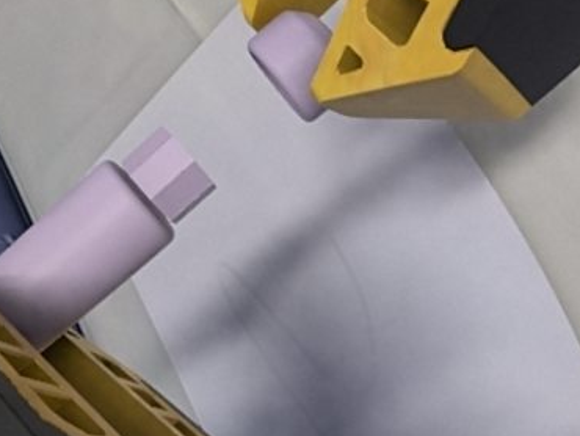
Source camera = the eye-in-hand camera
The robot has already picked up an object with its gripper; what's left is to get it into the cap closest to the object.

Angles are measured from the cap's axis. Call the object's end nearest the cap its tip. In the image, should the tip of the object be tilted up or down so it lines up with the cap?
down
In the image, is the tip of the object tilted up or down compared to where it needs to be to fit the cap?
up
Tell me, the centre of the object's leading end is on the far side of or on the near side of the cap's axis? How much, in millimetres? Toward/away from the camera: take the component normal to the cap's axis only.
Can't tell exactly from this view: probably between 24.0 mm to the near side and 2.0 mm to the near side. I'd look again from closer, or from another side.
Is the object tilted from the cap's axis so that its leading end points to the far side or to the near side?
Far side
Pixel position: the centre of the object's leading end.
(189, 156)
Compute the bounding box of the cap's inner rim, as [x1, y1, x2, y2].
[249, 50, 303, 119]
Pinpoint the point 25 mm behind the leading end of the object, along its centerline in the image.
(98, 237)
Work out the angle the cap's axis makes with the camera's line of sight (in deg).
86
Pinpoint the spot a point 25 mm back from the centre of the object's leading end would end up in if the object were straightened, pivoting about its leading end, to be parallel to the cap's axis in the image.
(97, 229)
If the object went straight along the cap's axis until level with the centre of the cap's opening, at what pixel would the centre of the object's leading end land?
(279, 83)
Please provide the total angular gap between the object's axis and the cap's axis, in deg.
9
